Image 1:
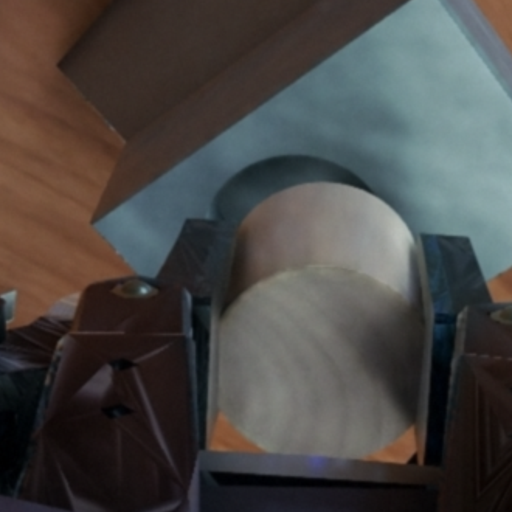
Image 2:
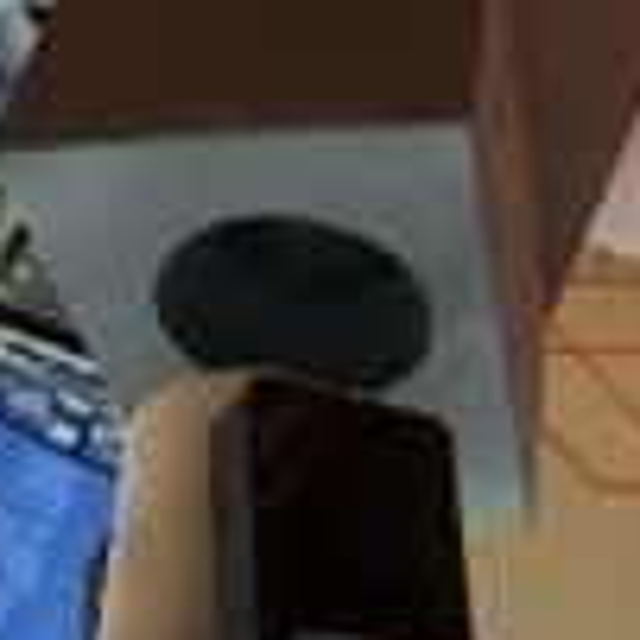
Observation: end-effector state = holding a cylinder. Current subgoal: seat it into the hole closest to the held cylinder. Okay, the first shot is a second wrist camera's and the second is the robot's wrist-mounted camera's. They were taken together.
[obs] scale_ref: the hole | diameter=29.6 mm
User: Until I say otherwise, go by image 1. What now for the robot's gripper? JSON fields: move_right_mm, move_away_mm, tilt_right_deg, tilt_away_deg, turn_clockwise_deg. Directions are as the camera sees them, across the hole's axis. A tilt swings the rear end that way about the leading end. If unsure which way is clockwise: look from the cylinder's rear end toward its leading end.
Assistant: {"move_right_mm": -4.6, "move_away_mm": 2.1, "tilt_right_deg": 0, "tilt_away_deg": 5, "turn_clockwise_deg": 0}
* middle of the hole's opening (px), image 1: [295, 238]
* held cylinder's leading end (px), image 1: [323, 270]
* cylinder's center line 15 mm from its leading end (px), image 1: [320, 316]
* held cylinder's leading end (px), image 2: [268, 449]
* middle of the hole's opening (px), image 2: [292, 316]
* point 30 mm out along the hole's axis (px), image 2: [242, 565]
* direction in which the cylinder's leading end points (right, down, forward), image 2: [0.05, -0.86, 0.50]
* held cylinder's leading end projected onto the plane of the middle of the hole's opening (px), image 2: [288, 346]
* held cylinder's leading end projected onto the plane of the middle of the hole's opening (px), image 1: [325, 228]
